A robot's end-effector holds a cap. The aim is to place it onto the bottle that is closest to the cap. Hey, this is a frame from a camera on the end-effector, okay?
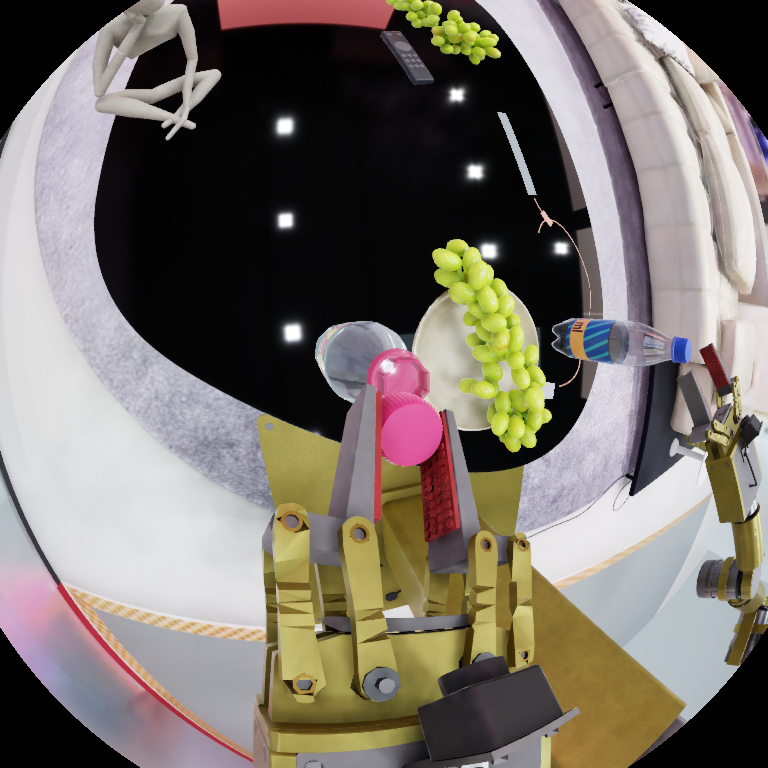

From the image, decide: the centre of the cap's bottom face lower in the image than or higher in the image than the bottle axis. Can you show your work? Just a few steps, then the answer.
Leading end at (400, 424), bottle at (407, 384)
Gap along the axis ≈ 9.0 mm
Pushed straight on, it lands at (394, 418)
Its miss has a component of 33.9 px down in the image
Scale that way ≈ 2.03 px/mm
Offset = 33.9 / 2.03 = 16.7 mm
=> Lower
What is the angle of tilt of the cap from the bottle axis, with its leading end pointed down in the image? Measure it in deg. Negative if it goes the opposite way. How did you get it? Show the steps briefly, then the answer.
Leading end at (400, 424)
10 mm back along its center line: (407, 431)
If it were straight, that would be at (407, 431)
The difference has a component of 0.1 px down in the image
At about 2.22 px/mm, that's 0.1 / 2.22 = 0.0 mm
Its rear end leans asin(0.0 / 10) = 0° that way
=> 0
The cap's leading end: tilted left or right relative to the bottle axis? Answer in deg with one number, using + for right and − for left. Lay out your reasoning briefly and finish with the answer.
Leading end at (400, 424)
10 mm back along its center line: (407, 431)
If it were straight, that would be at (407, 431)
The difference has a component of 0.0 px right
At about 2.22 px/mm, that's 0.0 / 2.22 = 0.0 mm
Its rear end leans asin(0.0 / 10) = 0° that way
=> 0
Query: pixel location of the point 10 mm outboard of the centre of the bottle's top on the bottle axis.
(415, 388)
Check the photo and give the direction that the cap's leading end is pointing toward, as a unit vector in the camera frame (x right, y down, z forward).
[-0.27, -0.18, 0.95]
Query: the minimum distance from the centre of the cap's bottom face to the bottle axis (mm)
17.9 mm
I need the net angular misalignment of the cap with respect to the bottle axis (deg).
0°
